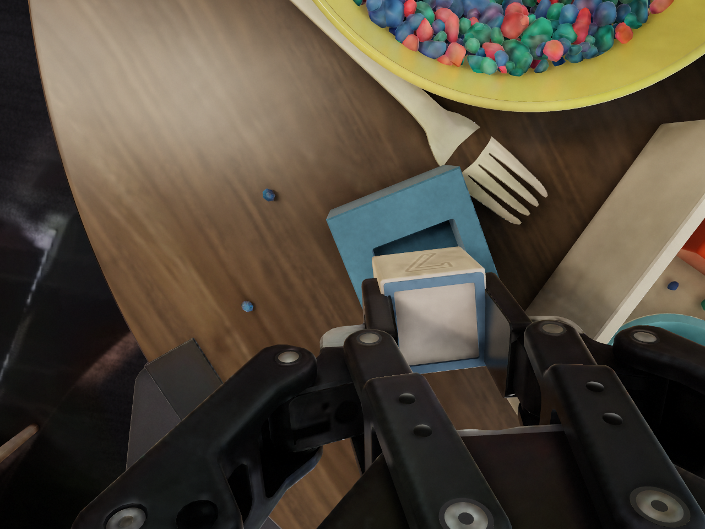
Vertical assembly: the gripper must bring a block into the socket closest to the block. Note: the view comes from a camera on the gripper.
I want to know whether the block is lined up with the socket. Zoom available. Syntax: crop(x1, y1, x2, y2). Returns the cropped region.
crop(270, 160, 520, 410)
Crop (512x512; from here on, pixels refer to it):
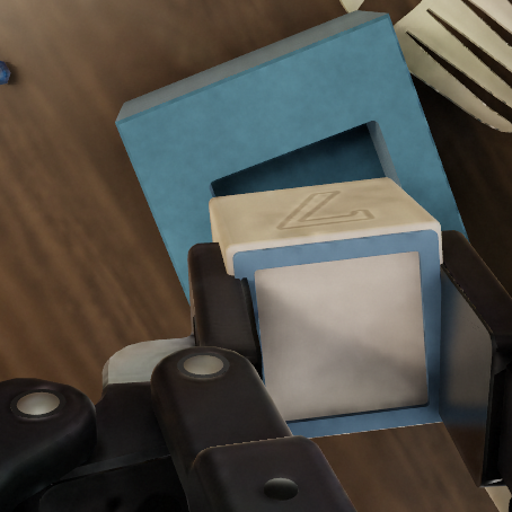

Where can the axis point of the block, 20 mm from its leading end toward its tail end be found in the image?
(331, 314)

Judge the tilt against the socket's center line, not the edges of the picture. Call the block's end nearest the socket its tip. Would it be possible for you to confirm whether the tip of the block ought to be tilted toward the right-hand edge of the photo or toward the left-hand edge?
It ought to be tilted toward the right-hand edge.

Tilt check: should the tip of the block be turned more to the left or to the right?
right

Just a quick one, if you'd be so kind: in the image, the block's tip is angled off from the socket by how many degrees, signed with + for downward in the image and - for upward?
-2.8°

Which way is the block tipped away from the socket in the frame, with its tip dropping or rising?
rising

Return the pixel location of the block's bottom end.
(307, 274)

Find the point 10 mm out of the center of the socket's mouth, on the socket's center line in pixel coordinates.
(329, 245)

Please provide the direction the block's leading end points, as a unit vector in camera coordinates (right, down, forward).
[-0.06, -0.24, 0.97]

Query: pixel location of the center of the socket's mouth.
(322, 233)

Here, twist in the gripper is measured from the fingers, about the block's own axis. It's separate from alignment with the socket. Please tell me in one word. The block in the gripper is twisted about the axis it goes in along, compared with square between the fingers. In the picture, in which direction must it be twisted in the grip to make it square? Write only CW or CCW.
CW

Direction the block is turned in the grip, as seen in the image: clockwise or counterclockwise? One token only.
counterclockwise

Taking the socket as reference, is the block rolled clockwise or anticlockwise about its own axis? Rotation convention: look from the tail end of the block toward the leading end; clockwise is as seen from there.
clockwise

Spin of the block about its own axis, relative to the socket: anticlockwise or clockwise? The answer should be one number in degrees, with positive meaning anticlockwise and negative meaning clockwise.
-15.0

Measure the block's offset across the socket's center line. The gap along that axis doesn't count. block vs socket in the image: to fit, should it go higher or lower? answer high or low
high

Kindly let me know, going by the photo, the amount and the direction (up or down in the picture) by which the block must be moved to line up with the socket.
Up, 1 mm

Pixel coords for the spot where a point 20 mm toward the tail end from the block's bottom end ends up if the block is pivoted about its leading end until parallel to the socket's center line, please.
(323, 308)

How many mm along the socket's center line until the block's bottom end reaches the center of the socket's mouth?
Hard to tell from nearly end-on: probably 20 to 43 mm. A side view would settle it.

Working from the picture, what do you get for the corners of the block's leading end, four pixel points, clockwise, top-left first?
(207, 197), (391, 173), (402, 348), (226, 371)

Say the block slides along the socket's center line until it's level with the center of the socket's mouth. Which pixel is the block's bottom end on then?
(290, 239)

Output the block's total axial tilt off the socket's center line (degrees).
4.4
